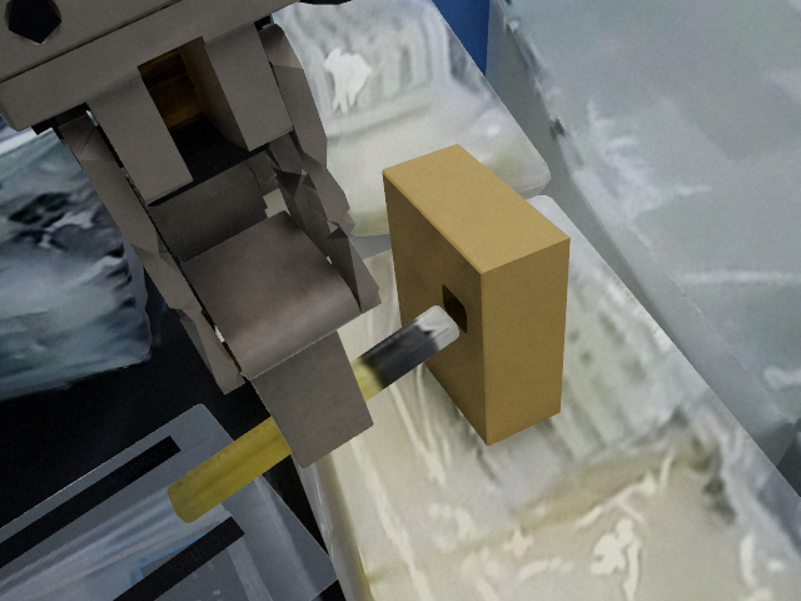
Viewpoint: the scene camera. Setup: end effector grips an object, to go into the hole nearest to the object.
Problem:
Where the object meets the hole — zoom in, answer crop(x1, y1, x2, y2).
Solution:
crop(310, 200, 540, 430)
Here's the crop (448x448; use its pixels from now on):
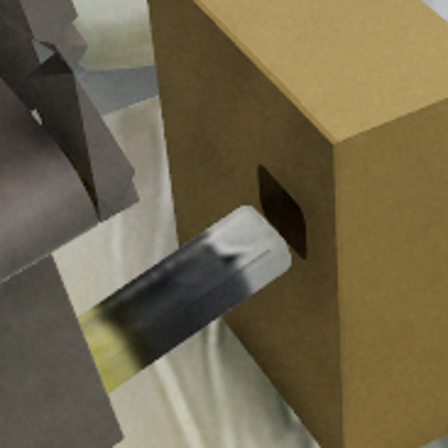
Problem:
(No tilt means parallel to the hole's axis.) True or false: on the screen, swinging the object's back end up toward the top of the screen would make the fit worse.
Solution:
False
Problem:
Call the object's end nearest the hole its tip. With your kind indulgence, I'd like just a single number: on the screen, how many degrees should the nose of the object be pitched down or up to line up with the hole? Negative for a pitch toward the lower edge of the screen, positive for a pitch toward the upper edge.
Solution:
-12°
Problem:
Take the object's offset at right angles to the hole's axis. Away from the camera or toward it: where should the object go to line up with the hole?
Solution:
Away from it
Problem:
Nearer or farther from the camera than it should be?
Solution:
nearer
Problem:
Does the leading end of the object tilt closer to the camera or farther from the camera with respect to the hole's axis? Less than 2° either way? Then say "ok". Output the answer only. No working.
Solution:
closer
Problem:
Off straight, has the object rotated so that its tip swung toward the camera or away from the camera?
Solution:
Toward the camera
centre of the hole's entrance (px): (282, 211)
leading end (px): (272, 232)
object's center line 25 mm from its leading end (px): (119, 337)
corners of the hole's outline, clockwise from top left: (256, 158), (305, 212), (307, 265), (260, 211)
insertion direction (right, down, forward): [0.89, -0.36, 0.28]
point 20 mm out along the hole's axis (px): (150, 265)
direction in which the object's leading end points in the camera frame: [0.82, -0.55, 0.16]
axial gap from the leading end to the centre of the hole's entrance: 3.4 mm
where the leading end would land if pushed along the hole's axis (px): (294, 222)
